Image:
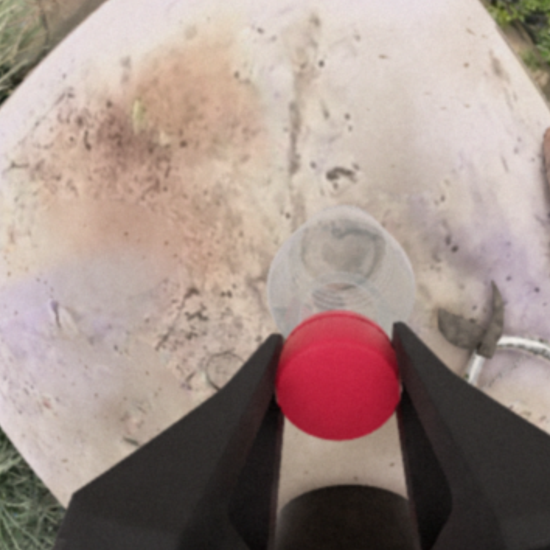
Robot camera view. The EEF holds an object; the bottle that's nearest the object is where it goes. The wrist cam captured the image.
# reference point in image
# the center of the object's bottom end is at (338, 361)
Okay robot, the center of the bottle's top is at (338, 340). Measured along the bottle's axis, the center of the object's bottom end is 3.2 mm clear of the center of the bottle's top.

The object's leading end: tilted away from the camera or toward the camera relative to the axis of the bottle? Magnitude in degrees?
5 deg toward
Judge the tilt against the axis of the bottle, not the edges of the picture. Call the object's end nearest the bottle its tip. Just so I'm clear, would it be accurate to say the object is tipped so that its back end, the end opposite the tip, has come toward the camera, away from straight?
No
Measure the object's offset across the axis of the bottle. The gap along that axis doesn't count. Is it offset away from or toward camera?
Away
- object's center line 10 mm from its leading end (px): (338, 379)
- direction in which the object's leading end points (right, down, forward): [-0.01, -0.13, 0.99]
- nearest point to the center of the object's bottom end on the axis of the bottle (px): (338, 344)
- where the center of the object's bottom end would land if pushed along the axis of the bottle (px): (338, 356)
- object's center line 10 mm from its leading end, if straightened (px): (337, 376)
